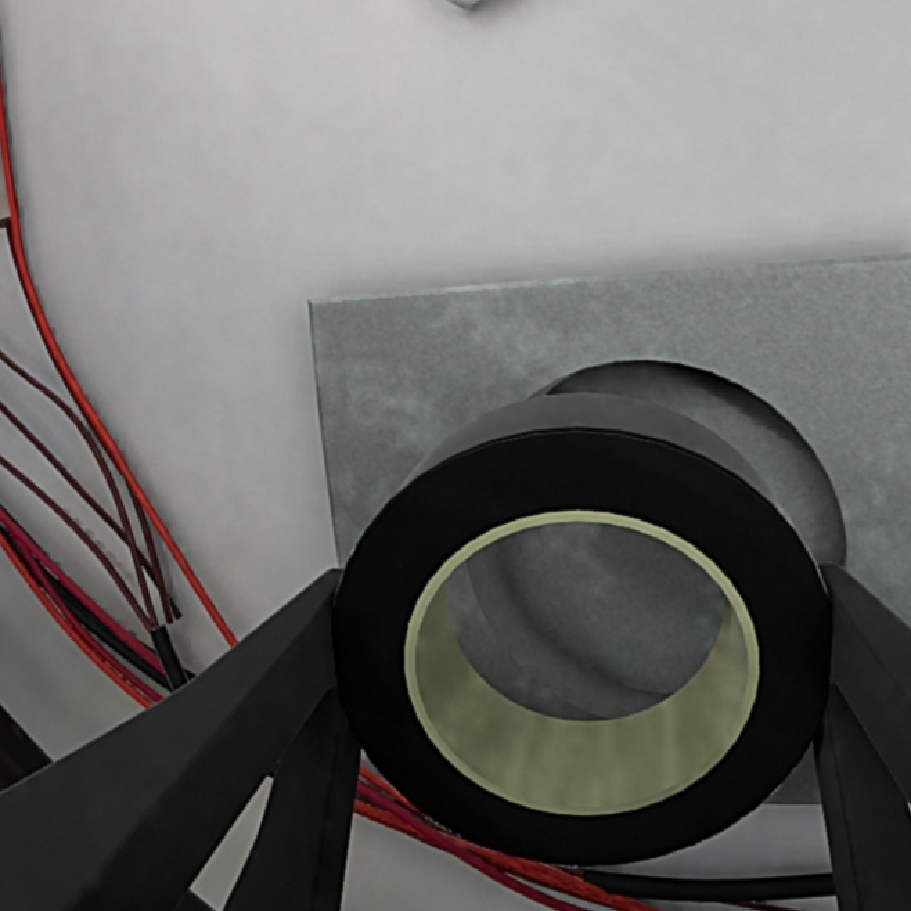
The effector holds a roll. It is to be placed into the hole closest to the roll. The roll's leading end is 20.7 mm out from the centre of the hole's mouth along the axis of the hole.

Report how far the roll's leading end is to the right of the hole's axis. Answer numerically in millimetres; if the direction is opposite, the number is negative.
-3.6

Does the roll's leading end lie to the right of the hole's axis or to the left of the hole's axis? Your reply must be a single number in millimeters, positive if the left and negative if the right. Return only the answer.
+3.6

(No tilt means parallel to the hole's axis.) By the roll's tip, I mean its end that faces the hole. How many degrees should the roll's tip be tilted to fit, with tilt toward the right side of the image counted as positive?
15°

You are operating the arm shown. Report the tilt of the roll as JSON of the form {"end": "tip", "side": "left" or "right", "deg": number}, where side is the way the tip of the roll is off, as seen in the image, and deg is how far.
{"end": "tip", "side": "left", "deg": 15}
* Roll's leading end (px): (585, 602)
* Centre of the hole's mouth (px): (646, 556)
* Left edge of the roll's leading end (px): (373, 597)
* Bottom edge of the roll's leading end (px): (588, 778)
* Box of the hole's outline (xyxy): [463, 359, 847, 727]
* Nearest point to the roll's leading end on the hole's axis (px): (611, 606)
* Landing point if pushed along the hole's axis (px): (623, 553)
